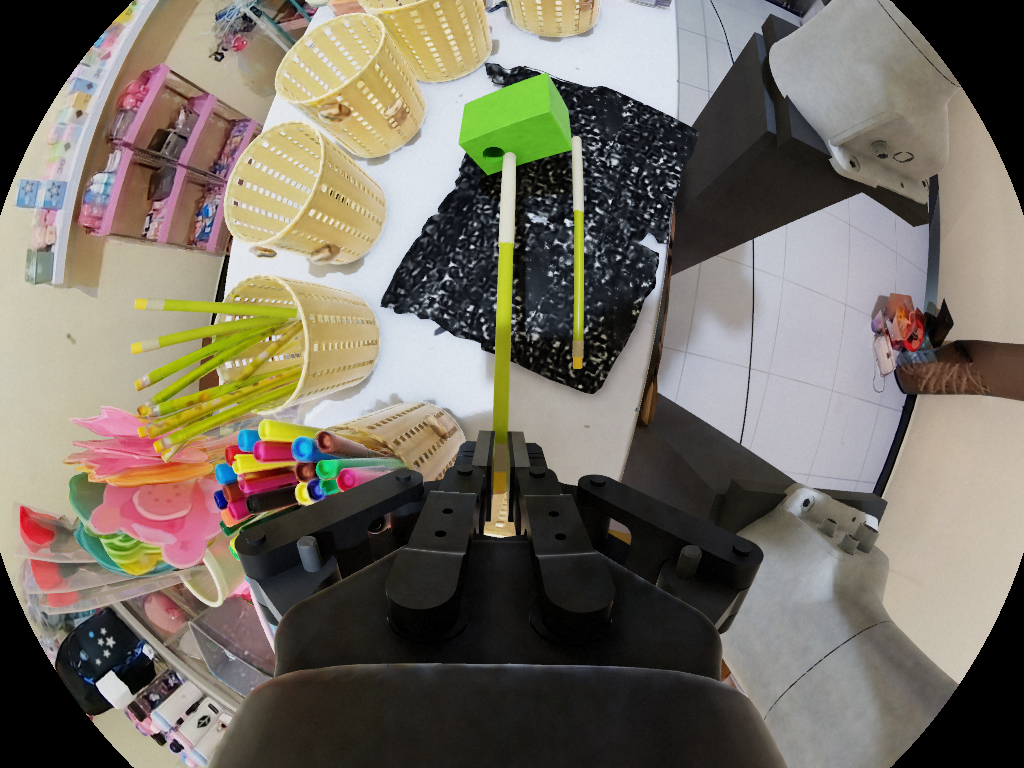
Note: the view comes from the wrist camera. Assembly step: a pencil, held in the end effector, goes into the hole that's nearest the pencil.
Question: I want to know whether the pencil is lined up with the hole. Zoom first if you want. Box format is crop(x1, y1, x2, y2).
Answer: crop(460, 110, 570, 220)
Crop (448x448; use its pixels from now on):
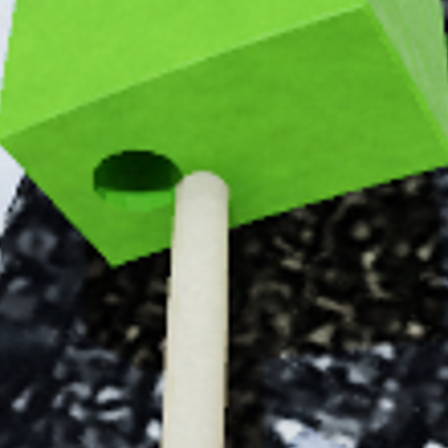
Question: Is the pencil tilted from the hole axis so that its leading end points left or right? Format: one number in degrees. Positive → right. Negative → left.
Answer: 0
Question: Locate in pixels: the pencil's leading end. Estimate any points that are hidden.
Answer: [202, 184]
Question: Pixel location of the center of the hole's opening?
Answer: [137, 180]
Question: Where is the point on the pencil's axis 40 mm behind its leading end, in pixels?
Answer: [194, 401]
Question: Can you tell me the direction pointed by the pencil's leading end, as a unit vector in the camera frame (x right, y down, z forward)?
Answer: [0.02, -0.98, 0.18]
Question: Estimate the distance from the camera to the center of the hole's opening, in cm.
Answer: 22.4 cm
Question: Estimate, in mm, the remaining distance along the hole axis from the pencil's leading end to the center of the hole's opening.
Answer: 0.5 mm
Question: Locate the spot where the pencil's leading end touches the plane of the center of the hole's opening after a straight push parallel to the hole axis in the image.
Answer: [202, 182]
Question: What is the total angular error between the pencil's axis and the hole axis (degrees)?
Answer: 1 degree
